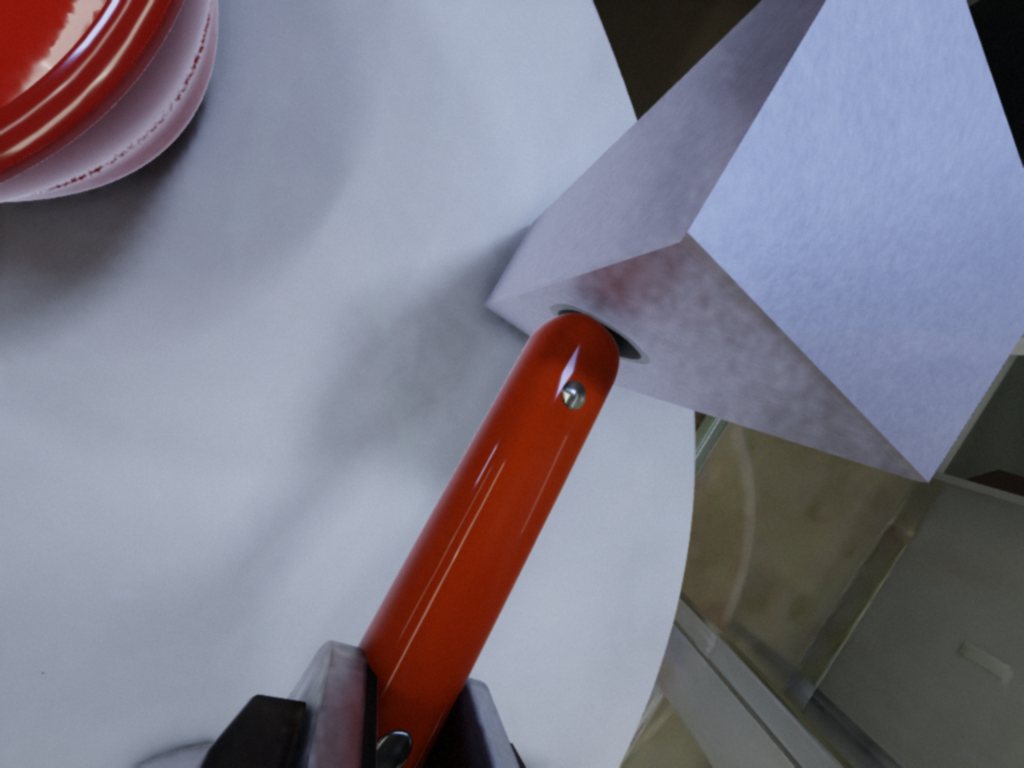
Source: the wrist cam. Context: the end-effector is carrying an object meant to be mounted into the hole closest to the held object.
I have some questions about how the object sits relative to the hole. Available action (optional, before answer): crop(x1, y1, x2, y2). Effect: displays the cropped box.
crop(200, 70, 820, 690)
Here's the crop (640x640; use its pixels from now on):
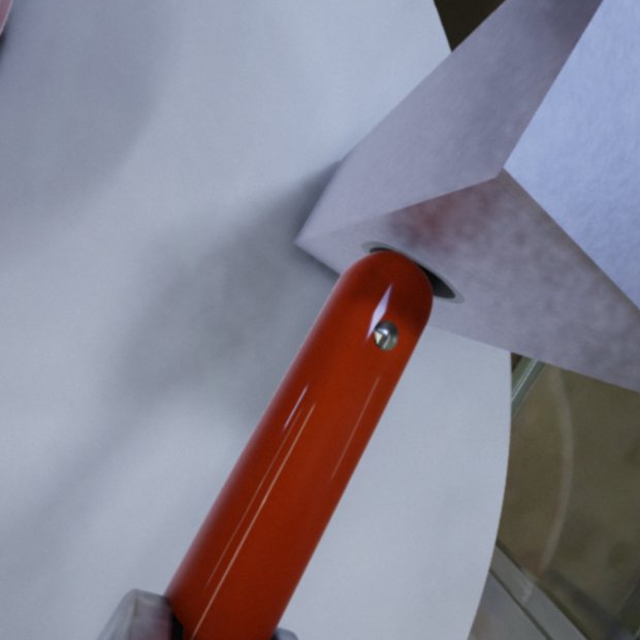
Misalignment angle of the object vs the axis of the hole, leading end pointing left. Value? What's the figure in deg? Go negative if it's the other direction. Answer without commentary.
3
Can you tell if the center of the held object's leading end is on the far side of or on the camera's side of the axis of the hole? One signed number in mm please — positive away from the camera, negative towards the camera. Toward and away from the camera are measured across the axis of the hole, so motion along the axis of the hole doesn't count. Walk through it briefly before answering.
Leading end at (402, 263), hole at (411, 274)
Gap along the axis ≈ 3.3 mm
Pushed straight in, it lands at (411, 248)
Its miss has a component of 22.3 px towards the camera
Scale that way ≈ 1.36 px/mm
Offset = 22.3 / 1.36 = 16.4 mm
Answer: -16.4
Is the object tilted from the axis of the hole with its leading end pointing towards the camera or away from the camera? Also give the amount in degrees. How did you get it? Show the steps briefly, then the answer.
If it were straight, the object would be seen about 74° from end-on
It's seen about 58° from end-on
Its back end leans 74 - 58 = 16° towards the camera, so its leading end points away from the camera
Answer: away, 16 degrees
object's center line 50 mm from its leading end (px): (262, 525)
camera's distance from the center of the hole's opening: 7.9 cm
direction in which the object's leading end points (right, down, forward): [0.49, -0.83, 0.27]
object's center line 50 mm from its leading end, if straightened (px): (271, 483)
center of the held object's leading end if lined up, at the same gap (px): (404, 285)
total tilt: 17 degrees
